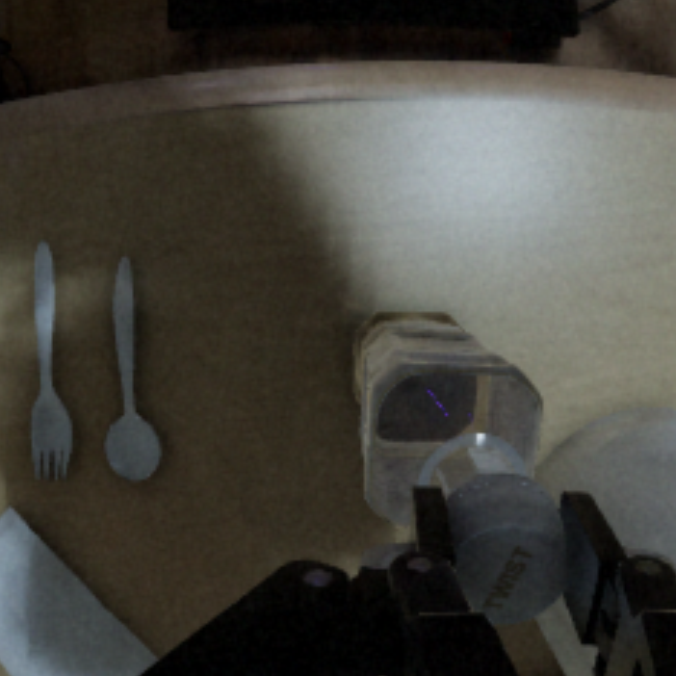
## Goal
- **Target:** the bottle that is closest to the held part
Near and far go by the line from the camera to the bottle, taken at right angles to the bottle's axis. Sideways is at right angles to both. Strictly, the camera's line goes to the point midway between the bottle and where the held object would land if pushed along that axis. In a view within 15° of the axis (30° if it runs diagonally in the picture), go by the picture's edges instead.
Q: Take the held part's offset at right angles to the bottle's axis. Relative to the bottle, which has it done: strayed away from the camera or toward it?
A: away

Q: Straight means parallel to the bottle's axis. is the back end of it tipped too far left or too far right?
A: left

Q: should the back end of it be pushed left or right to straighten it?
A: right

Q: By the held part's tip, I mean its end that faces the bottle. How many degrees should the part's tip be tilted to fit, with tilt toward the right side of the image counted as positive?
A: -9°

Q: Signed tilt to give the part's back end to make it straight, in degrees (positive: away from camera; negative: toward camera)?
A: -6°

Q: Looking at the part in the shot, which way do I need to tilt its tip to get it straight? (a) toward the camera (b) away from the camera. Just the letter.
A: b

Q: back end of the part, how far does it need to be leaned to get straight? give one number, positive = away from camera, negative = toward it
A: -6°
